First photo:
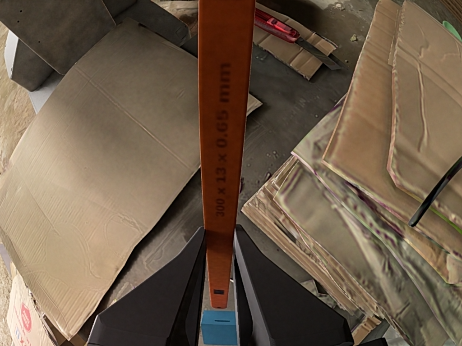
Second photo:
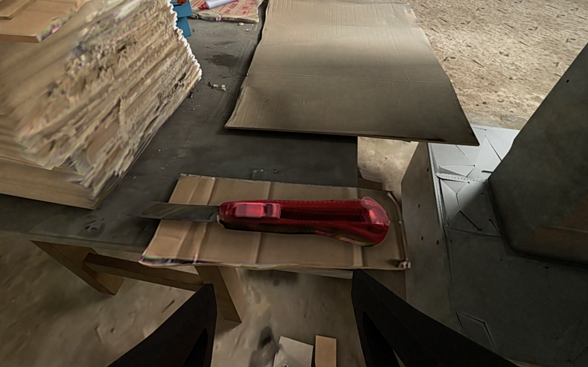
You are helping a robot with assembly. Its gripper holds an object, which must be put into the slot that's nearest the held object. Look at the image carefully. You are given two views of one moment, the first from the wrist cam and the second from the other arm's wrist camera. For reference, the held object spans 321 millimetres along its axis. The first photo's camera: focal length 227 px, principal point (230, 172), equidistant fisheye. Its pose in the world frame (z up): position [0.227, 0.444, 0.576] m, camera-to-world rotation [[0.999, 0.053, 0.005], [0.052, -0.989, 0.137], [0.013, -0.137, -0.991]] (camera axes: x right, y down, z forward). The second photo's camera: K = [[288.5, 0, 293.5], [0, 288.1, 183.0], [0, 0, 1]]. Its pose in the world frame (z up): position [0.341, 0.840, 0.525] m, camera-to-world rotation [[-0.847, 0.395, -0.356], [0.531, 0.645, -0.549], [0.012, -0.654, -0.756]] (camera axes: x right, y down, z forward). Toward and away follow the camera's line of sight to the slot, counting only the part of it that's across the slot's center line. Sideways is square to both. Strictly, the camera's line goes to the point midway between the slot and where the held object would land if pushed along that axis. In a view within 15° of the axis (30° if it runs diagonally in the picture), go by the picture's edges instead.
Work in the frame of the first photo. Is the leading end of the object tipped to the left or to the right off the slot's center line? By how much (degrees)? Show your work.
Leading end at (219, 308)
50 mm back along its center line: (219, 291)
If it were straight, that would be at (216, 266)
The difference has a component of 1.4 px to the right
At about 1.25 px/mm, that's 1.4 / 1.25 = 1.1 mm
Its rear end leans asin(1.1 / 50) = 1° that way, so its leading end points to the left
=> left, 1°
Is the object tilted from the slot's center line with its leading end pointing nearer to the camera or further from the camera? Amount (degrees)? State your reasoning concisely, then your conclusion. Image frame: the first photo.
If it were straight, the object would be seen about 47° from end-on
It's seen about 16° from end-on
Its rear end leans 47 - 16 = 31° nearer to the camera, so its leading end points further from the camera
=> further, 31°
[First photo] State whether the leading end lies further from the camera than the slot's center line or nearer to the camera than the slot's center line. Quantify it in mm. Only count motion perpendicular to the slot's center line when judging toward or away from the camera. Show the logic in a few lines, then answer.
The first photo: leading end at (219, 308), slot at (222, 321)
The second photo: leading end at (182, 4), slot at (177, 5)
Let g be the gap along the axis, d the offset away from the first photo's camera, and s the offset to the right in the first photo
s ≈ -2.5 mm
In the first photo it looks 12.5 mm out along the axis: 0.7 g + 0.72 d + 0.01 s = 12.5
In the second photo it looks -0.5 mm across the axis (down is positive): 0.99 d + 0.12 s = -0.5
Solving: g = 18.1 mm, d = -0.2 mm
=> nearer, 0.2 mm
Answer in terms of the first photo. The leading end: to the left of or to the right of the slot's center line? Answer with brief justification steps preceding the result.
Leading end at (219, 308), slot at (222, 321)
Gap along the axis ≈ 18.3 mm
Pushed straight in, it lands at (219, 321)
Its miss has a component of 2.5 px to the left
Scale that way ≈ 1.02 px/mm
Offset = 2.5 / 1.02 = 2.5 mm
=> left
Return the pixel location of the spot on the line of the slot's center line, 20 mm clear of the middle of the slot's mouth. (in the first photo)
(221, 307)
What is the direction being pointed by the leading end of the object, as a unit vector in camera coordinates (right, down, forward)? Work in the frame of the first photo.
[-0.05, 0.77, 0.64]
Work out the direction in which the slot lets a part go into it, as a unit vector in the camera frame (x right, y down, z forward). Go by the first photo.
[0.02, 0.99, 0.15]
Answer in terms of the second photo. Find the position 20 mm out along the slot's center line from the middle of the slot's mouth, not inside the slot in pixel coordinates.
(180, 4)
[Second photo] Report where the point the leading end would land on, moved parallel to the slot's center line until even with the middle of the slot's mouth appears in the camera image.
(178, 4)
